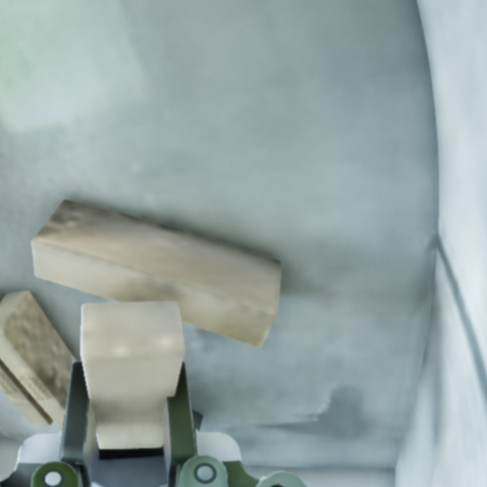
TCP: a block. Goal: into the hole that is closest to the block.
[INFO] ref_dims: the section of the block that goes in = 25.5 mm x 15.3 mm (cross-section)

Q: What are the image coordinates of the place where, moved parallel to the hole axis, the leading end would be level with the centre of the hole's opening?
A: (130, 434)

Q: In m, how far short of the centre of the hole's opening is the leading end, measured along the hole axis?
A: 0.0053 m

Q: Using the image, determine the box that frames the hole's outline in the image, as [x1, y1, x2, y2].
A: [93, 407, 170, 460]

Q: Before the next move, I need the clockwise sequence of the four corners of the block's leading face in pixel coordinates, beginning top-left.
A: (99, 414), (160, 412), (162, 448), (98, 449)

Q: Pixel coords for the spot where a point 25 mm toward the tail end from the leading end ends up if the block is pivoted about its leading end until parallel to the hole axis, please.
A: (128, 411)

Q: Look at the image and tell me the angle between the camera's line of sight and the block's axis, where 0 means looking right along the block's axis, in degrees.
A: 19.4

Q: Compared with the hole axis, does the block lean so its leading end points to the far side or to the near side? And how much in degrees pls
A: 3.7° to the near side

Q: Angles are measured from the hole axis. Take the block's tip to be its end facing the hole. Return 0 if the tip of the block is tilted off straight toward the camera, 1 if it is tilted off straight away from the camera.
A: 0

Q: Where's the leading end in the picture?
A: (130, 431)

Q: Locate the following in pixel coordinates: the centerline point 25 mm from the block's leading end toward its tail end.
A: (128, 407)

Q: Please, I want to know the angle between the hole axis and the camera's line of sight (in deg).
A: 15.3

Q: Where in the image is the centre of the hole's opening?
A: (131, 433)

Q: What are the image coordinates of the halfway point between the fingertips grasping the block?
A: (129, 378)

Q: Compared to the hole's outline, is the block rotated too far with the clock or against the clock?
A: with

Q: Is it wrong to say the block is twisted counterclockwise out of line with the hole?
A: Yes

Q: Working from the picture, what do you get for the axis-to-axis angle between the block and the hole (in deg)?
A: 3.7
